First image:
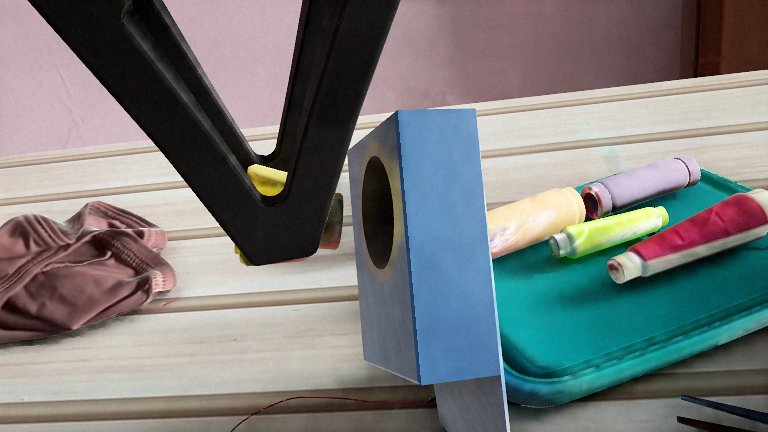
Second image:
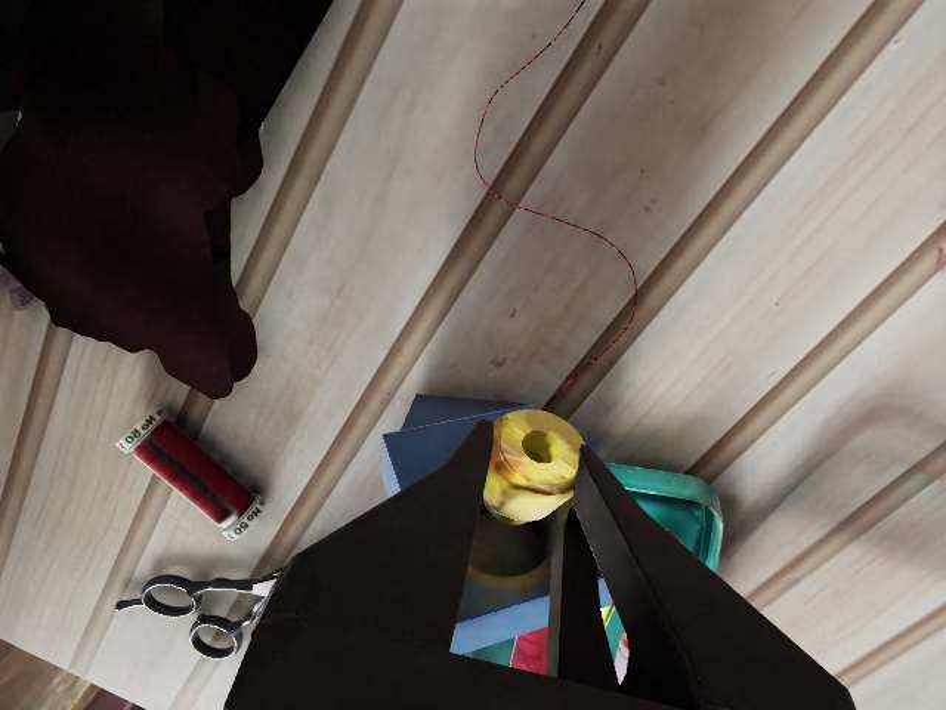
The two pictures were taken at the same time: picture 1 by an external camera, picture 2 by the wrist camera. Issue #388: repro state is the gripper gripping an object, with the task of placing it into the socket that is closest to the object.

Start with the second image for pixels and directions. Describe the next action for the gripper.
Tilt the object's back end 9° to the left and 3° away from the viewer, pivoting on its leading end. Move the object 0.0021 m toward the viewer. Then slide it straight in.
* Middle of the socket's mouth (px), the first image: [376, 213]
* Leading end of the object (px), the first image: [340, 221]
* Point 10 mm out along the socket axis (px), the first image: [334, 215]
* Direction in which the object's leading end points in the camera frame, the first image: [0.98, 0.06, 0.17]
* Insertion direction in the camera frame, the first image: [0.96, -0.06, 0.28]
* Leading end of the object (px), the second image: [510, 499]
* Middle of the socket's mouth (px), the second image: [501, 526]
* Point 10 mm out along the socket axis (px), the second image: [507, 502]
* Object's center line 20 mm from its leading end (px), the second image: [537, 453]
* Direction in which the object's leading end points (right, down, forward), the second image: [-0.25, 0.67, 0.70]
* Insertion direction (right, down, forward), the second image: [-0.11, 0.75, 0.65]
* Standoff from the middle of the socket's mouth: 0.0085 m
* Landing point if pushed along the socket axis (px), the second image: [505, 520]
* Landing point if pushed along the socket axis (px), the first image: [375, 219]

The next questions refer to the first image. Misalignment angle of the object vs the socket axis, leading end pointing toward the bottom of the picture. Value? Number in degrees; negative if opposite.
+7

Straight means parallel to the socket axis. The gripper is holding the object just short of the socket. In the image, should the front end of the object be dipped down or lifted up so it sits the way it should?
up
